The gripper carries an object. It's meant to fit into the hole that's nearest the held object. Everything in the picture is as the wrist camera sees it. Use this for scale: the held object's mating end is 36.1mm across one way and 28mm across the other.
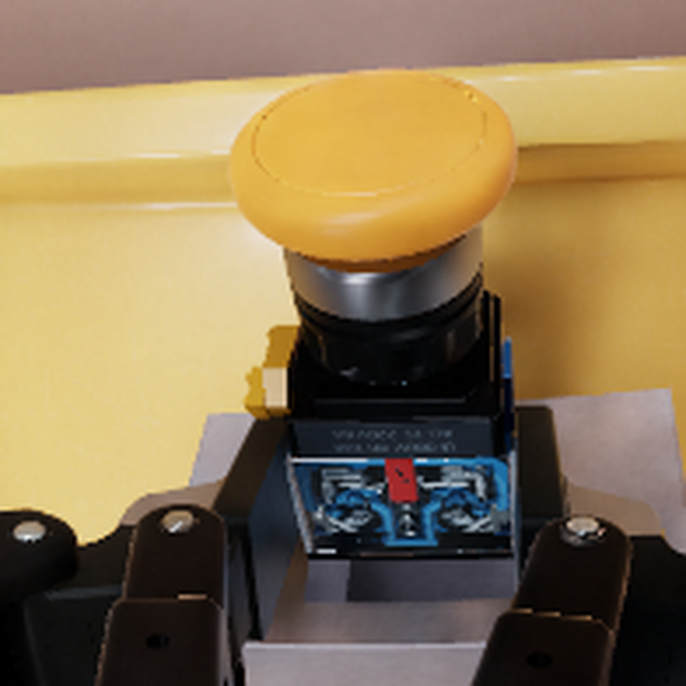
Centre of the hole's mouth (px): (419, 530)
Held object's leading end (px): (416, 498)
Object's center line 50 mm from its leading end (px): (387, 286)
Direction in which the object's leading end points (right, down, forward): [0.05, 0.85, 0.52]
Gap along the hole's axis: 3.9 mm
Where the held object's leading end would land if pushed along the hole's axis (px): (419, 510)
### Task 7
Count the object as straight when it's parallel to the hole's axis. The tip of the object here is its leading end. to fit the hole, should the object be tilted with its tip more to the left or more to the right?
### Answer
right
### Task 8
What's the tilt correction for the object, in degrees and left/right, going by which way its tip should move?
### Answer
4° right
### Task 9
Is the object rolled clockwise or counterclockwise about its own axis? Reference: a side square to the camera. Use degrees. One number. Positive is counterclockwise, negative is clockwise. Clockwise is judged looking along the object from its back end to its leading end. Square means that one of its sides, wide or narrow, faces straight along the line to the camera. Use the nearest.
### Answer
-9
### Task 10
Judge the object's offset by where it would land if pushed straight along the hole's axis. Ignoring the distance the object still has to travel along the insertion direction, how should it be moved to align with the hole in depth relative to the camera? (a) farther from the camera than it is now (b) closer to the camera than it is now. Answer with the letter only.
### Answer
b
